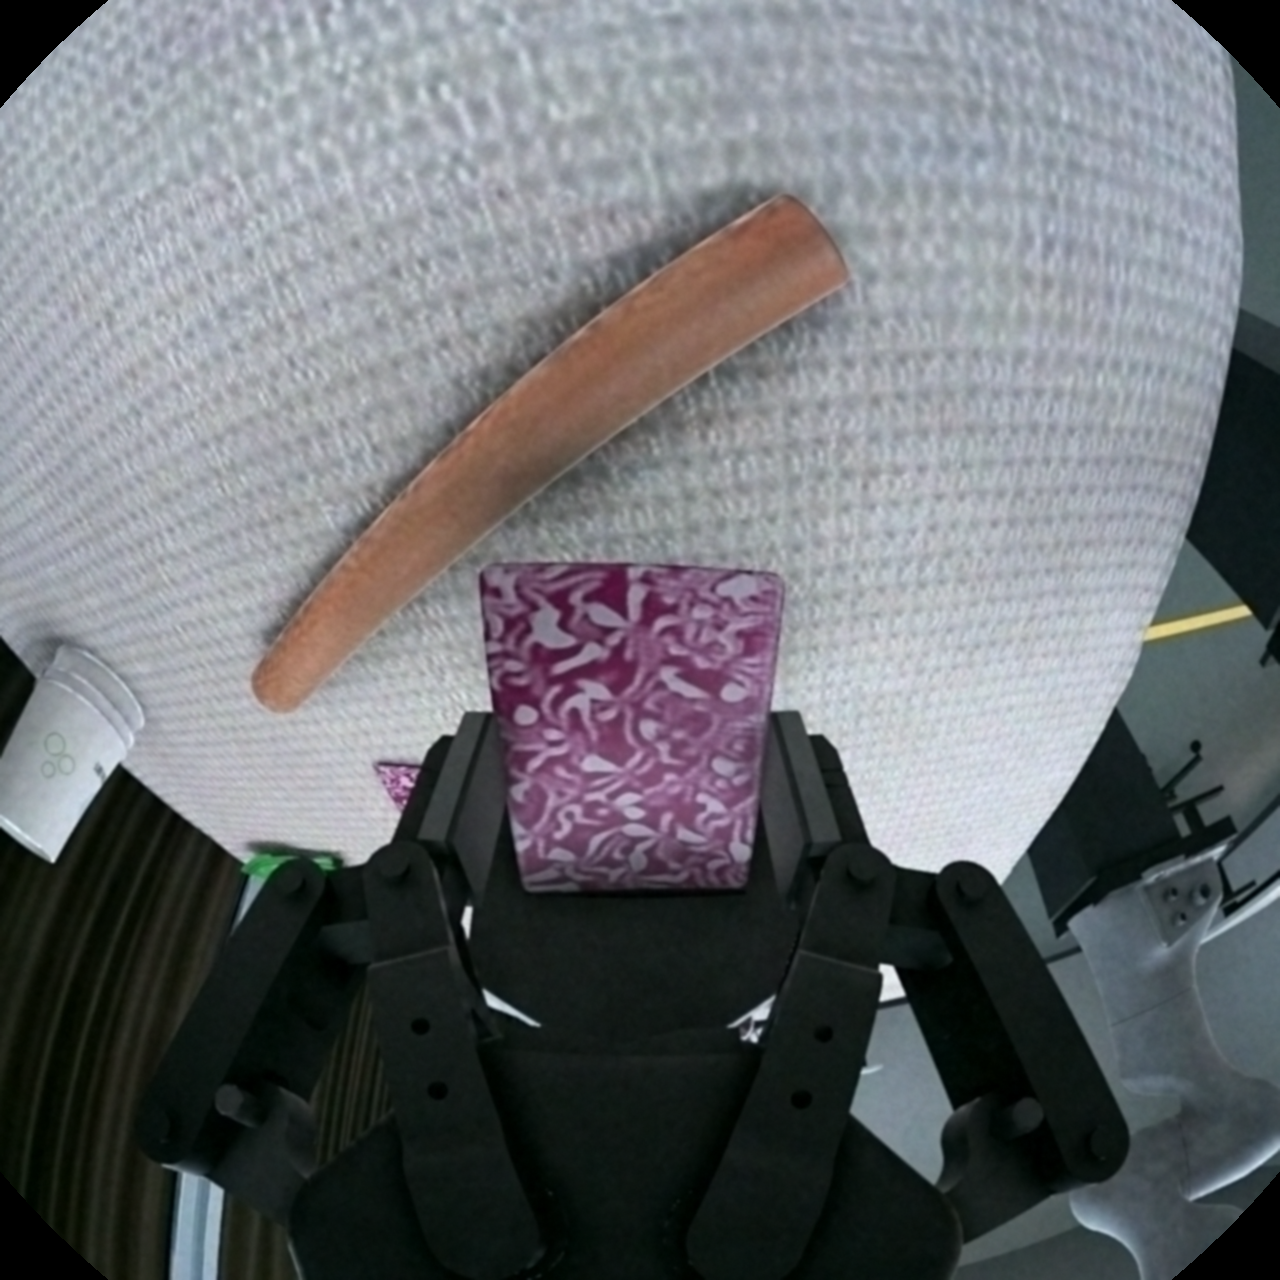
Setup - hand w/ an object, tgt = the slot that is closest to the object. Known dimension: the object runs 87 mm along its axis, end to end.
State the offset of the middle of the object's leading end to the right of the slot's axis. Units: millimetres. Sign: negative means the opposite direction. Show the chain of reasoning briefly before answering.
Leading end at (636, 891), slot at (635, 892)
Gap along the axis ≈ 2.0 mm
Pushed straight in, it lands at (636, 894)
Its miss has a component of 1.4 px to the right
Scale that way ≈ 3.79 px/mm
Offset = 1.4 / 3.79 = 0.4 mm
Final answer: 0.4
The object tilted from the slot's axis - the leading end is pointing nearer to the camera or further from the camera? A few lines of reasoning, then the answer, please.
Leading end at (636, 891)
50 mm back along its center line: (630, 732)
If it were straight, that would be at (638, 794)
The difference has a component of 71.2 px further from the camera
At about 4.1 px/mm, that's 71.2 / 4.1 = 17.4 mm
Its rear end leans asin(17.4 / 50) = 20° that way, so its leading end points nearer to the camera
Final answer: Nearer
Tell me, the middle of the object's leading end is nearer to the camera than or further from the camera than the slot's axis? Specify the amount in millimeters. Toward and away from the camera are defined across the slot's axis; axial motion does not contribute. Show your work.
Leading end at (636, 891), slot at (635, 892)
Gap along the axis ≈ 2.0 mm
Pushed straight in, it lands at (636, 894)
Its miss has a component of 2.0 px nearer to the camera
Scale that way ≈ 3.42 px/mm
Offset = 2.0 / 3.42 = 0.6 mm
Final answer: Nearer, 0.6 mm
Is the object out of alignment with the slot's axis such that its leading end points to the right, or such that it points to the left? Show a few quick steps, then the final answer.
Leading end at (636, 891)
50 mm back along its center line: (630, 732)
If it were straight, that would be at (638, 794)
The difference has a component of 8.8 px to the left
At about 5.01 px/mm, that's 8.8 / 5.01 = 1.8 mm
Its rear end leans asin(1.8 / 50) = 2° that way, so its leading end points to the right
Final answer: Right
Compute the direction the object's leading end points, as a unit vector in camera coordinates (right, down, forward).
[0.02, 0.92, 0.39]
